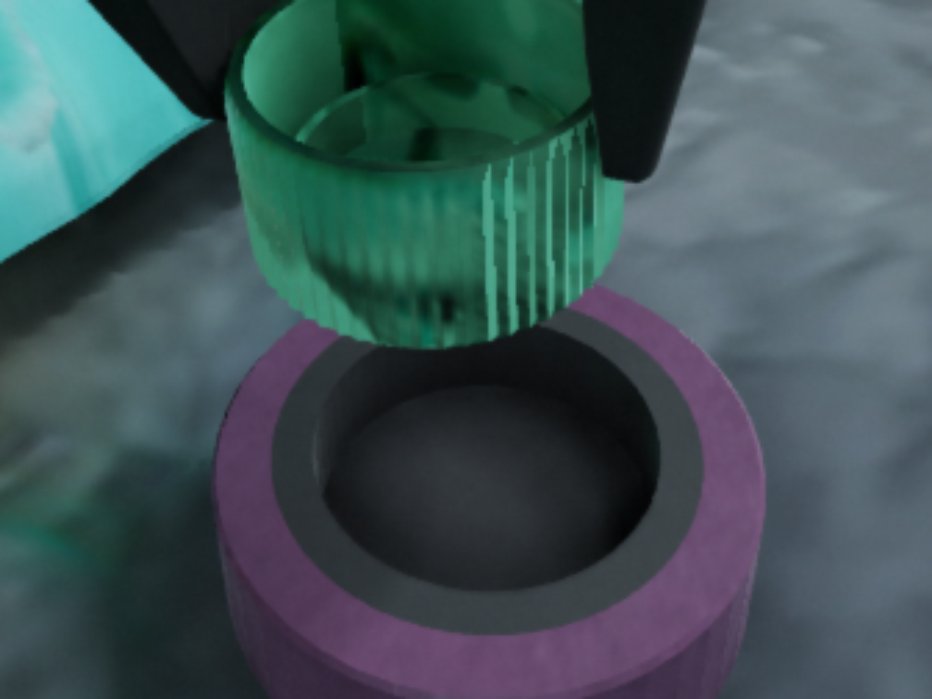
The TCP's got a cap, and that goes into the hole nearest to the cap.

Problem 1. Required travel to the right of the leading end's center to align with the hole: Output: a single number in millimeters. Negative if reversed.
4.3
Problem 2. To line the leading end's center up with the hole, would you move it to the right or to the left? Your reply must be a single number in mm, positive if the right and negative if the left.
4.3
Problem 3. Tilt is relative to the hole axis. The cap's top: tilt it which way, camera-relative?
Away from the camera.
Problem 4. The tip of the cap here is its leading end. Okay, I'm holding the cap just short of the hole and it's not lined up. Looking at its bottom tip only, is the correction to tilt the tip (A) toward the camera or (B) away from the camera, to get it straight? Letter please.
A
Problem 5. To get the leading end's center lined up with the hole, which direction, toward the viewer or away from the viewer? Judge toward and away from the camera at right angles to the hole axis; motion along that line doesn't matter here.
Away
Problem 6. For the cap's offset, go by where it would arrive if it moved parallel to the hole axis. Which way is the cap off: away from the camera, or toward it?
toward
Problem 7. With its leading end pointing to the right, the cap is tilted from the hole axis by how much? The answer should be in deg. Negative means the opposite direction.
2
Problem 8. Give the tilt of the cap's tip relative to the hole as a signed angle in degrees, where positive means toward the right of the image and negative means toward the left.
+2°
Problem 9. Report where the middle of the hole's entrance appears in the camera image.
(485, 436)
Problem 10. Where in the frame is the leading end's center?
(436, 217)
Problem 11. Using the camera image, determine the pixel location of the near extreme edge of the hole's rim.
(490, 591)
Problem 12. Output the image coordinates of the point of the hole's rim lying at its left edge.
(313, 436)
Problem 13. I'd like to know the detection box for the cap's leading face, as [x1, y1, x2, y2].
[252, 111, 622, 358]
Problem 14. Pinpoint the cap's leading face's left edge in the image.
(254, 224)
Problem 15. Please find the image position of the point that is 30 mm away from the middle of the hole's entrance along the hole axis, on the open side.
(485, 185)
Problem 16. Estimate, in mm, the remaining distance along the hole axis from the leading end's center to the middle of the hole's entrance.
27.8 mm
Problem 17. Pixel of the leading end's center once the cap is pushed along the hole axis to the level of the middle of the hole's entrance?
(442, 449)
